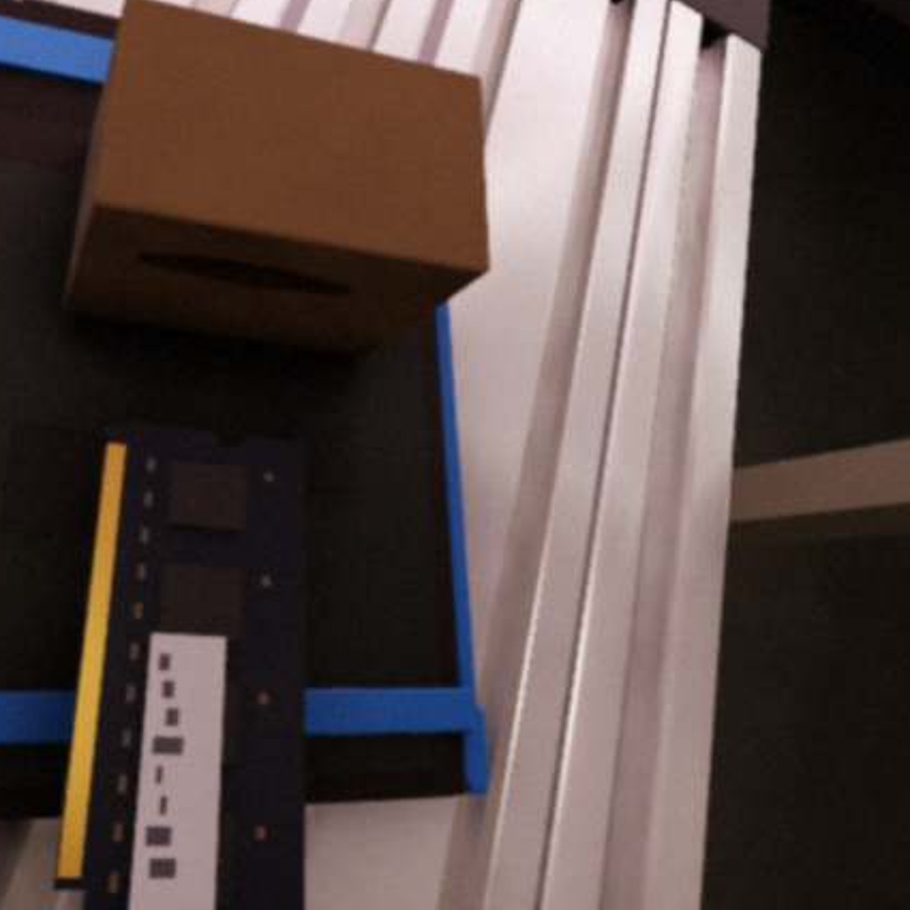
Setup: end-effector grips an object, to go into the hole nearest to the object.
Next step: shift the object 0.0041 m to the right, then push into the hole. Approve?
Not yet. Tilt the object's rear end 6° further from the camera, pivoting on its leading end. Then make that move, and slide it straight in.
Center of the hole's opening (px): [248, 274]
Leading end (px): [208, 432]
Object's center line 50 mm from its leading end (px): [185, 835]
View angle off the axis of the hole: 68°
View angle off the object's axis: 72°
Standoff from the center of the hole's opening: 0.0252 m
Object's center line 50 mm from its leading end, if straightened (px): [174, 829]
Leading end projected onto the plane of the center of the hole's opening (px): [222, 276]
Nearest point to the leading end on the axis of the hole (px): [236, 432]
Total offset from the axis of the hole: 0.0045 m
